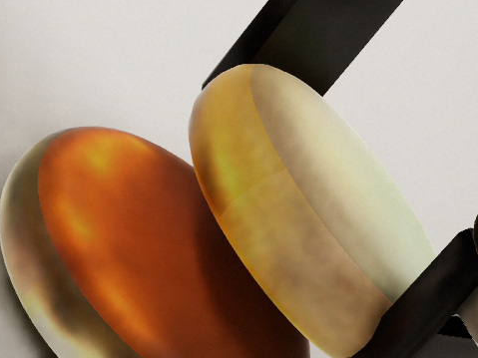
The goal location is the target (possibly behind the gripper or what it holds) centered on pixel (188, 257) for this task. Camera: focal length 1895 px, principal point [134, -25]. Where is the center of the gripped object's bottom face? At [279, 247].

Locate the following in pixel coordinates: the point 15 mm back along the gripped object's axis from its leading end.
[345, 198]
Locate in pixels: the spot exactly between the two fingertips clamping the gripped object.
[297, 255]
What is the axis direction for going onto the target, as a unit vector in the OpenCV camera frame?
[-0.62, 0.67, 0.40]
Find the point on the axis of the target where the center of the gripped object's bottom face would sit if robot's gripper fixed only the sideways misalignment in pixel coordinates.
[214, 231]
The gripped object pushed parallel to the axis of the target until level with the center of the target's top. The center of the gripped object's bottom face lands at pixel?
[253, 271]
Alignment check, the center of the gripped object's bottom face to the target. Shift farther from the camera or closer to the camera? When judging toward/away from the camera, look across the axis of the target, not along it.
closer
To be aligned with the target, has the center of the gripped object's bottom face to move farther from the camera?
no
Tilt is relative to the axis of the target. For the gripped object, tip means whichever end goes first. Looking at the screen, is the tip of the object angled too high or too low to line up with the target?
Too high
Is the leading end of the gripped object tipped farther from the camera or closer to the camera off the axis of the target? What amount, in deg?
closer, 10°
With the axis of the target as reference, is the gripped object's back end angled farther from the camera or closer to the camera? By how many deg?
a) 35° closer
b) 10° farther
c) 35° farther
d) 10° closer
b
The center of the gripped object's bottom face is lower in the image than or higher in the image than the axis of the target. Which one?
lower
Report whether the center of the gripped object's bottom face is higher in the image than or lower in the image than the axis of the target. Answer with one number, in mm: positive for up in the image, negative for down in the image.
-9.6
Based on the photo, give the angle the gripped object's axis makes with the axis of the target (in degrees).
12°
